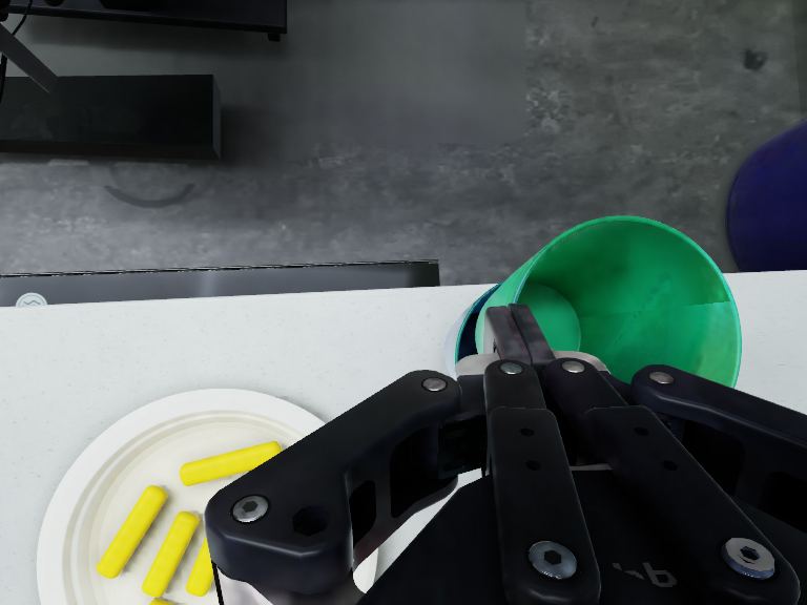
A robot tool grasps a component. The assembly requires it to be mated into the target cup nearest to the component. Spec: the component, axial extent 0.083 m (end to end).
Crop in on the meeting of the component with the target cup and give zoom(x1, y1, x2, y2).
zoom(320, 140, 690, 510)
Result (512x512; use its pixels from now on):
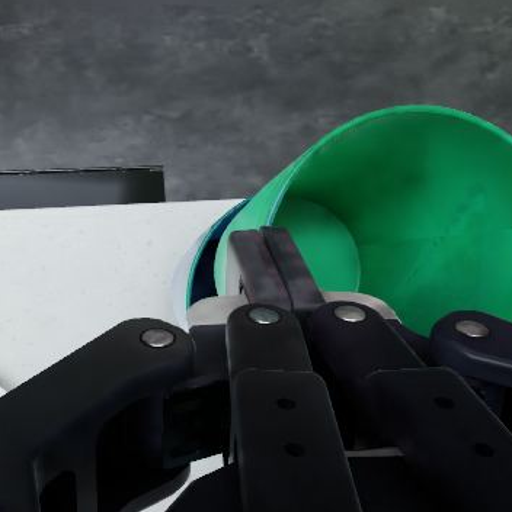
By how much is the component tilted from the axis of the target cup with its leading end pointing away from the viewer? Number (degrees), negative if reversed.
0
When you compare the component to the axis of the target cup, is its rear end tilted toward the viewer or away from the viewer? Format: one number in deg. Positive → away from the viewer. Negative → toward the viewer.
0
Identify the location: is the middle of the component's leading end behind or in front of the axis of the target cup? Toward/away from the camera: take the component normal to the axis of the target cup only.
in front
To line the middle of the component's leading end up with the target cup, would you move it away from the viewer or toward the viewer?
away
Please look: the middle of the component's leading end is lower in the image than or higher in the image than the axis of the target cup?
higher
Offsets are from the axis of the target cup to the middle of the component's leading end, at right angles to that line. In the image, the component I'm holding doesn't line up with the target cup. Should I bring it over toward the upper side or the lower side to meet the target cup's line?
lower
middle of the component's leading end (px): (288, 270)
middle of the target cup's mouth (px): (300, 302)
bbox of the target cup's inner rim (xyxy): [190, 189, 405, 416]
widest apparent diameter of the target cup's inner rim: 226 px
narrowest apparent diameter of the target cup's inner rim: 213 px
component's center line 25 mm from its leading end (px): (319, 272)
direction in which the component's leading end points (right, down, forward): [-0.14, 0.04, 0.99]
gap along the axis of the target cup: 3 mm
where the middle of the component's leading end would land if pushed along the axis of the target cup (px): (285, 270)
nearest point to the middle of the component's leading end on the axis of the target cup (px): (303, 302)
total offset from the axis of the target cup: 12 mm
